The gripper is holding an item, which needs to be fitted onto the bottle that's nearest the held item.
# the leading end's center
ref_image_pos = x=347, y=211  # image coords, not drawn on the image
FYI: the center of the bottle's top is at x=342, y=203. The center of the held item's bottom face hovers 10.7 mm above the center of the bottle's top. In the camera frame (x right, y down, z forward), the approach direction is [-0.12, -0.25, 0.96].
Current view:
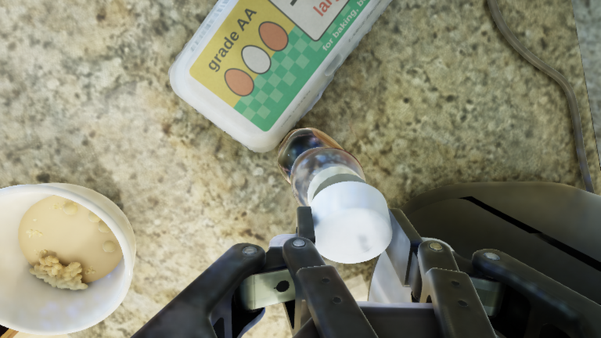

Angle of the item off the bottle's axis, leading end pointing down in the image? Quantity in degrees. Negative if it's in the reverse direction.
-20

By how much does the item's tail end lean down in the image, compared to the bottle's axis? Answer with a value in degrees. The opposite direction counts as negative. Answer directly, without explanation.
20

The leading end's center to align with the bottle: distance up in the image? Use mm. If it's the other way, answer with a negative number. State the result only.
0.5

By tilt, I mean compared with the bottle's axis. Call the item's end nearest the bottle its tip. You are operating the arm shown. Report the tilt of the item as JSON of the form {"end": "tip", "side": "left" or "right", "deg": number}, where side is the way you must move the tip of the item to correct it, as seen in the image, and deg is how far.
{"end": "tip", "side": "left", "deg": 8}

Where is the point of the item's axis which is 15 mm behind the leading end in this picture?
x=350, y=232

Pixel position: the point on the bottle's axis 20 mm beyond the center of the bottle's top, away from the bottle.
x=352, y=217

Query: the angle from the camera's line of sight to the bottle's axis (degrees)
25 degrees

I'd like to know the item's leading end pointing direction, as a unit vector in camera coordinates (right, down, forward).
[0.02, -0.57, 0.82]

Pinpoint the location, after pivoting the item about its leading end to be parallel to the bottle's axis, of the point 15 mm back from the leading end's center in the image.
x=356, y=223
